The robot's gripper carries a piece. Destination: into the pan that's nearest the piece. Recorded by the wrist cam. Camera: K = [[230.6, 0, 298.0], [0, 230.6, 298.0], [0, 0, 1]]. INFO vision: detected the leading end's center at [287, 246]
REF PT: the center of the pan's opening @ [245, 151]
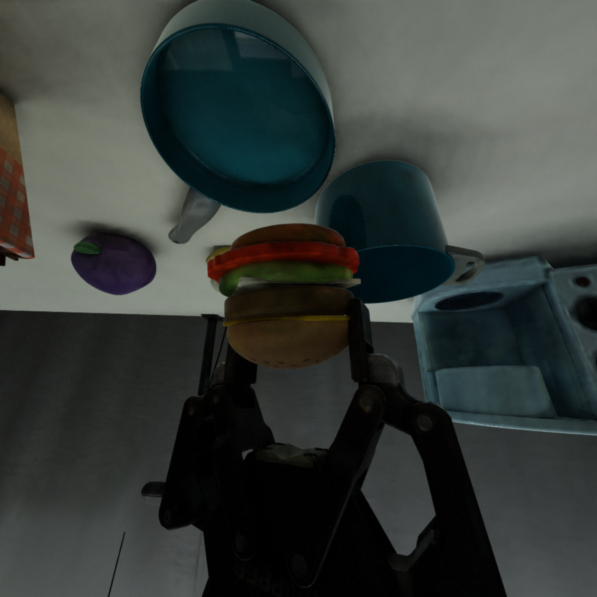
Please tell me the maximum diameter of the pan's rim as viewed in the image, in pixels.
207

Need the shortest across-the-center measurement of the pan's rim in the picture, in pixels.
162

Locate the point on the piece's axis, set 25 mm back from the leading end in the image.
[290, 290]

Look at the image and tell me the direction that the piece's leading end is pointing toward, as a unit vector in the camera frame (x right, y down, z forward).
[-0.07, -0.99, 0.14]

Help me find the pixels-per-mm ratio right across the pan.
1.6

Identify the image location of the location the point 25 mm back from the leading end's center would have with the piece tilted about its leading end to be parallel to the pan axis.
[286, 287]

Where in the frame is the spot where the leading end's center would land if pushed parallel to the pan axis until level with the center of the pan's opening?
[291, 161]

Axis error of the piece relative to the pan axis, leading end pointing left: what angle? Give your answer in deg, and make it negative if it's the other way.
7

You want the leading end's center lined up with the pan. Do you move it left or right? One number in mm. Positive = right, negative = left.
-29.6

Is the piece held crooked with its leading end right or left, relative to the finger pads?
Right

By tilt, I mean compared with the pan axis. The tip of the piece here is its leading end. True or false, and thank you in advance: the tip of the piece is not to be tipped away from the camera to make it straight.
False

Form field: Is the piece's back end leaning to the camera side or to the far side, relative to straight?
The back end leans 11° to the far side.
